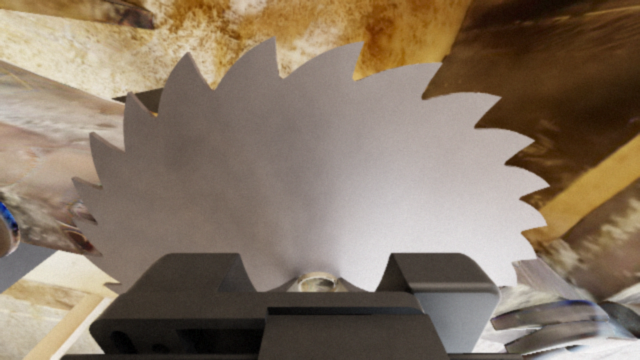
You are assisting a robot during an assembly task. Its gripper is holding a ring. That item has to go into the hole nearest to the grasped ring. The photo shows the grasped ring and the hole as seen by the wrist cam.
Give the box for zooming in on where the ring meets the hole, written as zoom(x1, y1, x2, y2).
zoom(270, 240, 370, 340)
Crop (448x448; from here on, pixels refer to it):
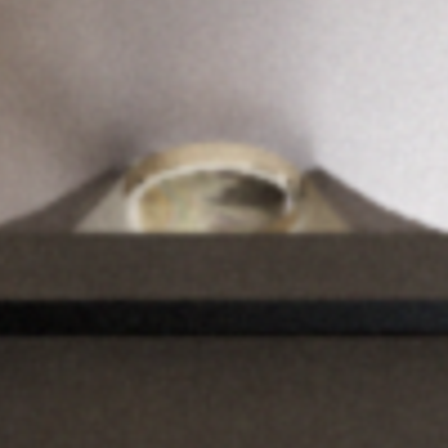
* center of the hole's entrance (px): (195, 204)
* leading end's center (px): (215, 195)
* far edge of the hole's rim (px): (195, 257)
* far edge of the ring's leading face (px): (214, 244)
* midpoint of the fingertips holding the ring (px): (211, 190)
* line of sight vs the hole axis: 58 degrees
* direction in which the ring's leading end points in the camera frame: [0.00, -0.56, 0.83]
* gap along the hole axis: 1.6 mm
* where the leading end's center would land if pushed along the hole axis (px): (215, 186)
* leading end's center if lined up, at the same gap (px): (195, 214)
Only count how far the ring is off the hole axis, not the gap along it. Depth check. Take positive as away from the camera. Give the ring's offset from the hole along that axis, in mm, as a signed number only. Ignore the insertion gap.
-5.0
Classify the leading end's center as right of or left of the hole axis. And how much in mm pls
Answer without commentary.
right, 3.3 mm
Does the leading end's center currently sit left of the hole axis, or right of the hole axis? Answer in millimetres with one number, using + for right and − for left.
3.3
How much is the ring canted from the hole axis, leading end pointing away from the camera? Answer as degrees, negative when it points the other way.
-3
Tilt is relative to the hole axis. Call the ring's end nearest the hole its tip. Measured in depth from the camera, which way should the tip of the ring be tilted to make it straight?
Away from the camera
